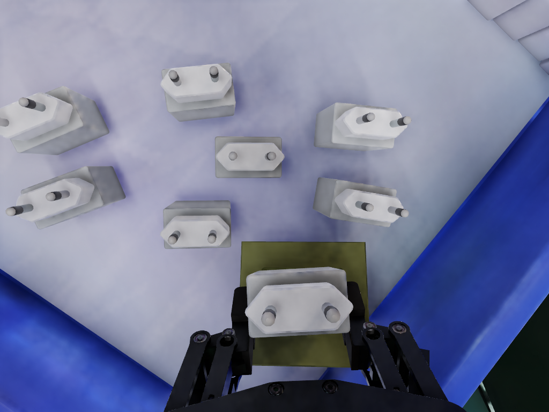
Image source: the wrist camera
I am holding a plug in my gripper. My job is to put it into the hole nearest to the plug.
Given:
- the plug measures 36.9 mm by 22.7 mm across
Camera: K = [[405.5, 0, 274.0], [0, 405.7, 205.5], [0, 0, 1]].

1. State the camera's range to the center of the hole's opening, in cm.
20.7 cm
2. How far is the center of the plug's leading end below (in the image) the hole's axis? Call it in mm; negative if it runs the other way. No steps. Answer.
-0.9
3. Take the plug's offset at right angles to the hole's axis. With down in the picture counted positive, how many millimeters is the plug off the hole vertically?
-0.9 mm
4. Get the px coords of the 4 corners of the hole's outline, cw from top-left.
x=261, y=267, x=343, y=268, x=345, y=324, x=260, y=323
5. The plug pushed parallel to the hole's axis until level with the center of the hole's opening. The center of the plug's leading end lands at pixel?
x=295, y=293
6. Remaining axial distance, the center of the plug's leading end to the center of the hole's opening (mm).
Hard to tell when looking along the axis: probably 0 to 13 mm. A side view would help.
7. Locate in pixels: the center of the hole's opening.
x=302, y=295
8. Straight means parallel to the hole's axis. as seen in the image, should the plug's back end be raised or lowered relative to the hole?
it should be raised.
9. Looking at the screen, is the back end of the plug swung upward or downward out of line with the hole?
downward
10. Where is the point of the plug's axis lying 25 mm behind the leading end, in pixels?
x=296, y=297
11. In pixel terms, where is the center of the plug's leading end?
x=295, y=292
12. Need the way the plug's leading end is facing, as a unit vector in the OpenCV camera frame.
[0.03, 0.13, 0.99]
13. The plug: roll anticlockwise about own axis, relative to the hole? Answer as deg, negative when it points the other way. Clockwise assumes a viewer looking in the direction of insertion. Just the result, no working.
3.7
